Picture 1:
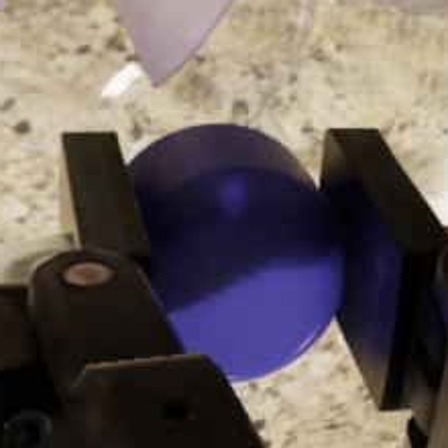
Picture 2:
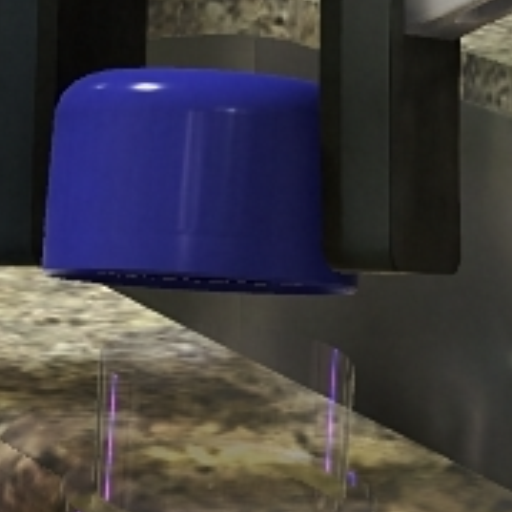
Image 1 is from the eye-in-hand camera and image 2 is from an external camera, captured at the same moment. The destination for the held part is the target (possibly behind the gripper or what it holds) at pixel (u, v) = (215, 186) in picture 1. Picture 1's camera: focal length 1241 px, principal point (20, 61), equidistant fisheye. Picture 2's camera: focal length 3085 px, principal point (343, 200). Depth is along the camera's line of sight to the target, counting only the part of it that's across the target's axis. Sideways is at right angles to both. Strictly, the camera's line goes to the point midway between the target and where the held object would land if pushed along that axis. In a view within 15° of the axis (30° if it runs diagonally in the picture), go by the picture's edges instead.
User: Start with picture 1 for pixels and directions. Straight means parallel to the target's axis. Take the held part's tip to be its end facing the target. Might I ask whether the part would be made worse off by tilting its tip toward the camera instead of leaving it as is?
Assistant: No

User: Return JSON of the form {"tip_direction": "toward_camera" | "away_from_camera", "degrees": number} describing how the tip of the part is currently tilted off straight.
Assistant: {"tip_direction": "away_from_camera", "degrees": 18}

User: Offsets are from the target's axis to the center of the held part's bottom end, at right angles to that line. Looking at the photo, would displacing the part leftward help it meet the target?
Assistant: No
